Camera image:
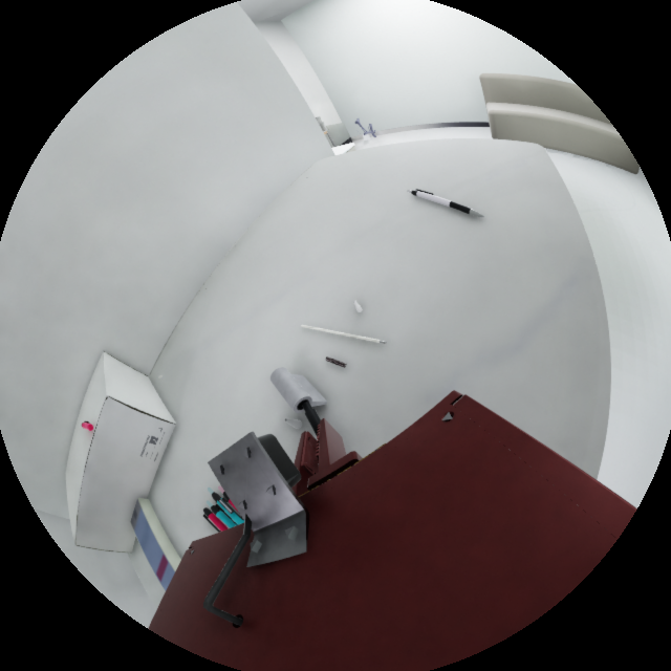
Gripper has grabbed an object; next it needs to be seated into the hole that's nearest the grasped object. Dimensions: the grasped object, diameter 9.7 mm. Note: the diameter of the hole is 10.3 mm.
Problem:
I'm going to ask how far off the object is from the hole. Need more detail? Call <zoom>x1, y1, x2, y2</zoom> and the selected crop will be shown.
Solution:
<zoom>250, 350, 360, 460</zoom>
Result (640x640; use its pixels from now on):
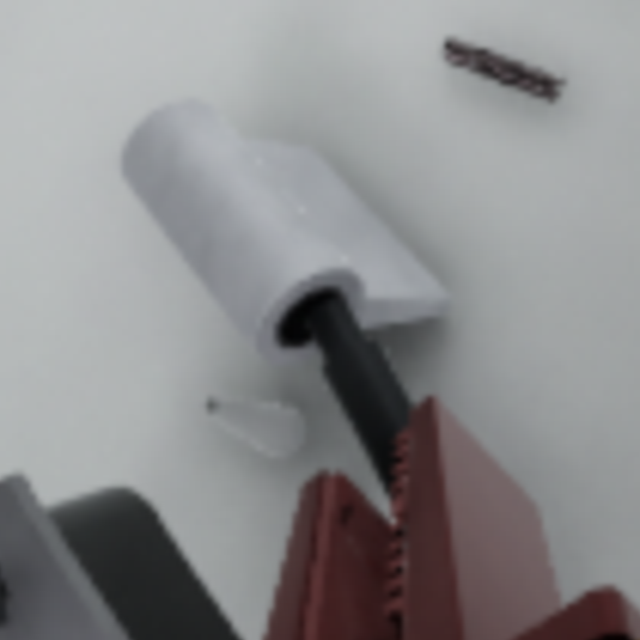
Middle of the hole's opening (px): [310, 318]
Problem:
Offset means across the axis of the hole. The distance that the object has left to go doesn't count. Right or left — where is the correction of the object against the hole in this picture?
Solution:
Left
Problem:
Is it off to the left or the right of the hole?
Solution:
right
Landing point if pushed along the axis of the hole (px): [323, 309]
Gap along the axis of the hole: 1.3 mm
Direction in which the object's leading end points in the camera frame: [-0.47, -0.57, 0.67]
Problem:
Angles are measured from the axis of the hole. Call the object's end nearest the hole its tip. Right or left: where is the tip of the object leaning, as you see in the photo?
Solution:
right
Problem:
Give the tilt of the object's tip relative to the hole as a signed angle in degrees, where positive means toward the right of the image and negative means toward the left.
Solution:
+10°
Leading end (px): [327, 315]
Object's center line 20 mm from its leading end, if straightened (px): [407, 407]
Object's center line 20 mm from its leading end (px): [386, 422]
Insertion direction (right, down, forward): [-0.62, -0.48, 0.63]
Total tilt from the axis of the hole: 10°
